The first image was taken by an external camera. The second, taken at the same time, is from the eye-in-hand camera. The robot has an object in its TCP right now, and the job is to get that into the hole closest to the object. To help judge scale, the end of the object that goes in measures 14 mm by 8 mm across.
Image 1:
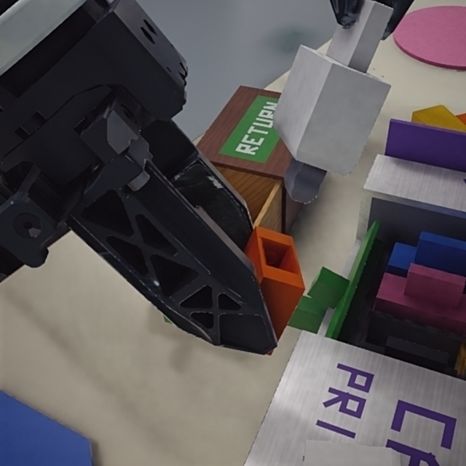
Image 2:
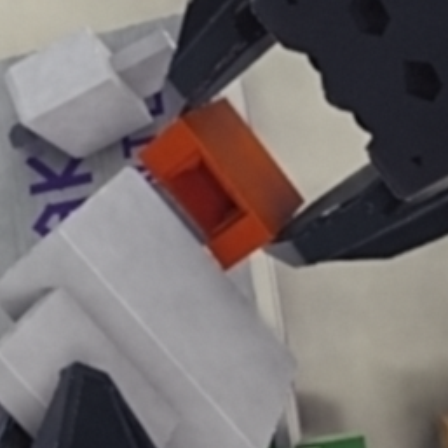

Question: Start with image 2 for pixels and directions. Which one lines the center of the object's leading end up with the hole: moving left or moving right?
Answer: Left
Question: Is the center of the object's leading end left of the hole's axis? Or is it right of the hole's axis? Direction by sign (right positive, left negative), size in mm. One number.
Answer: +3
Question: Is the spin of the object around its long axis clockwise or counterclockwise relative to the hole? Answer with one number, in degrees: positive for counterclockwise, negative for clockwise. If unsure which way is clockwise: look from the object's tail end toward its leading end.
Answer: 0
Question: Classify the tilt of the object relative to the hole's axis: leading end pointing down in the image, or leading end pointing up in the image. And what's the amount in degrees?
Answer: Up, 4 degrees
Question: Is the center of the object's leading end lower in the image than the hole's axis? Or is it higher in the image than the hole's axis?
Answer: Higher
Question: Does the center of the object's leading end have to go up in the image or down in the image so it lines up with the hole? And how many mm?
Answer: Down, 3 mm
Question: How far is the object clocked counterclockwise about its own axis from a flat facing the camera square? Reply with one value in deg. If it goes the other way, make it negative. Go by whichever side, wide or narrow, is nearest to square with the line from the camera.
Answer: -11
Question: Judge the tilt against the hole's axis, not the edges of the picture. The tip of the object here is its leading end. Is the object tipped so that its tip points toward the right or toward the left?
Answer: Its tip points toward the left.
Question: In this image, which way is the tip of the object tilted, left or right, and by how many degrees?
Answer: Left, 5 degrees
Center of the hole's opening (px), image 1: (278,255)
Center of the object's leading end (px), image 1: (295,195)
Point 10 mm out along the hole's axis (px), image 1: (291,230)
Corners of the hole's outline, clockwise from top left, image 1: (261,238), (289,247), (296,273), (266,264)
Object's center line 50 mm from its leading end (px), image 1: (362,35)
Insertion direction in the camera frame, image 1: [-0.37, 0.82, 0.43]
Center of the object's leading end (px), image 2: (174,217)
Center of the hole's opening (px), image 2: (203,195)
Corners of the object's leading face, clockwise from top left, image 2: (140,201), (164,182), (208,233), (183,251)
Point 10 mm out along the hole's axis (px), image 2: (185,209)
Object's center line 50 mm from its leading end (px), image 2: (52,364)
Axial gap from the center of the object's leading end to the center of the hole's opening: 22 mm
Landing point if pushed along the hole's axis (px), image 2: (215,185)
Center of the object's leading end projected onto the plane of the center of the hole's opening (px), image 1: (268,252)
